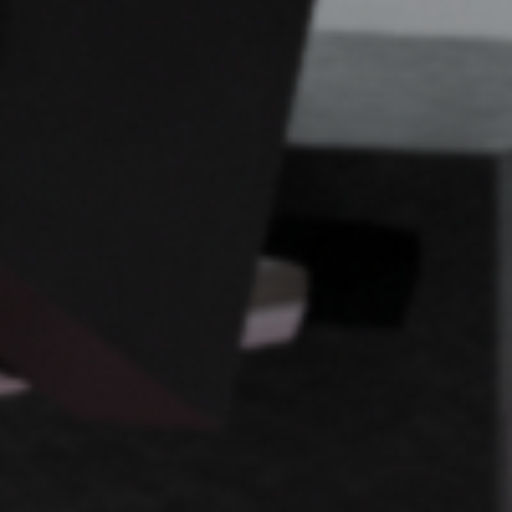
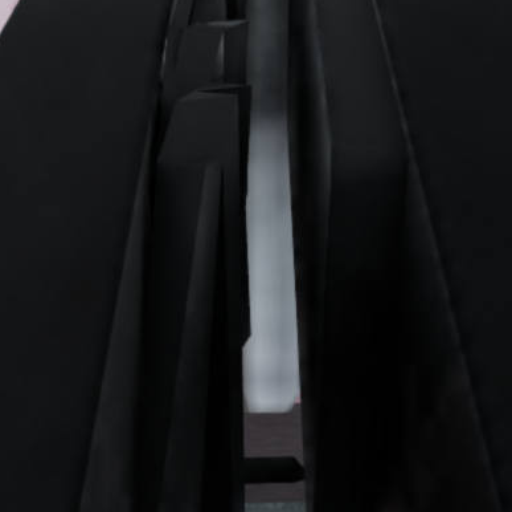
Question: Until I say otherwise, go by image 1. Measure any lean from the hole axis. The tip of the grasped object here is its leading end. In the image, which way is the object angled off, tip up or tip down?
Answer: Tip down
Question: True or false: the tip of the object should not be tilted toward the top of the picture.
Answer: False
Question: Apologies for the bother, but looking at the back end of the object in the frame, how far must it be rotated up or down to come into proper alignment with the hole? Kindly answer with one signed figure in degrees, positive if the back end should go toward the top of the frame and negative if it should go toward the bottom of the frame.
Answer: -3°
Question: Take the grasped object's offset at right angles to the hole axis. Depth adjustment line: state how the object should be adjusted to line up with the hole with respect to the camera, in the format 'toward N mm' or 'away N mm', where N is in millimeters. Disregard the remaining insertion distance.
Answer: toward 0.7 mm
